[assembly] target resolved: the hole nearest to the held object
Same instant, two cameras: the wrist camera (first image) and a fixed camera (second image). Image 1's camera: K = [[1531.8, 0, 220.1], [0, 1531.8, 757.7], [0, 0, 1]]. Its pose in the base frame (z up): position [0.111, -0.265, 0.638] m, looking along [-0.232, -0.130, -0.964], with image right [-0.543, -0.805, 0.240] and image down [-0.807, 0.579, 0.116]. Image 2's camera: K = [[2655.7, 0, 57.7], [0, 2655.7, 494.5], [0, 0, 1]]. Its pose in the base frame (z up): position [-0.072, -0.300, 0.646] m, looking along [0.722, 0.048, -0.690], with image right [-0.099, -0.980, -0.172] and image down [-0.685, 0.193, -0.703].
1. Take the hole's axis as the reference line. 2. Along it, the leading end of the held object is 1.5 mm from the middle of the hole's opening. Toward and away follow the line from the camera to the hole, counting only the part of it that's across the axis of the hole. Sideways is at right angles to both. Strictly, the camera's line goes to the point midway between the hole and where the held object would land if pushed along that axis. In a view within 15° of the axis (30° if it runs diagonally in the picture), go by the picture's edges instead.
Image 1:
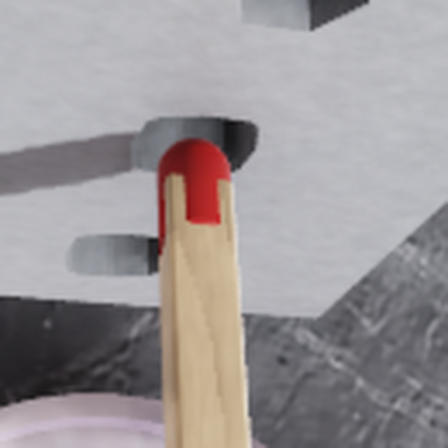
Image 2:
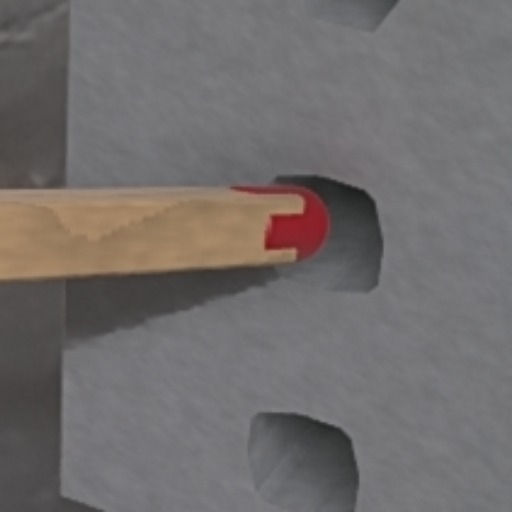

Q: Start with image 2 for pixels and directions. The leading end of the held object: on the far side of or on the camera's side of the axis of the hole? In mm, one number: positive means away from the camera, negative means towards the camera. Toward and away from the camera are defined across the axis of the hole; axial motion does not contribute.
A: -1.0

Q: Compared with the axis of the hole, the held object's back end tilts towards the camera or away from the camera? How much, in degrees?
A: 16.4 degrees towards

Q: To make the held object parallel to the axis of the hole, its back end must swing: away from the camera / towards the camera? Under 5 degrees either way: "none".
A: Away

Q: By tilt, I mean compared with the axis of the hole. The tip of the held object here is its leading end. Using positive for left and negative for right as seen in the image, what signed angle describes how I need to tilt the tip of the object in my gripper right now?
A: 20.1°
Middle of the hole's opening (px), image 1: x=194, y=146
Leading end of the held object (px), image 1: x=192, y=152
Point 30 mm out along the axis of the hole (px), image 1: x=211, y=443
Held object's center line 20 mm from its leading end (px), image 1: x=199, y=299
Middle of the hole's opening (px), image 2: x=323, y=234
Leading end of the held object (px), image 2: x=309, y=223
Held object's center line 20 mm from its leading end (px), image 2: x=200, y=227
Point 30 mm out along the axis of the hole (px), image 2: x=181, y=390
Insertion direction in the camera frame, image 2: [0.48, -0.52, 0.70]
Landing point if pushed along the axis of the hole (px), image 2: x=316, y=216
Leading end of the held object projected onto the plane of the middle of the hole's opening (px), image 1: x=191, y=137
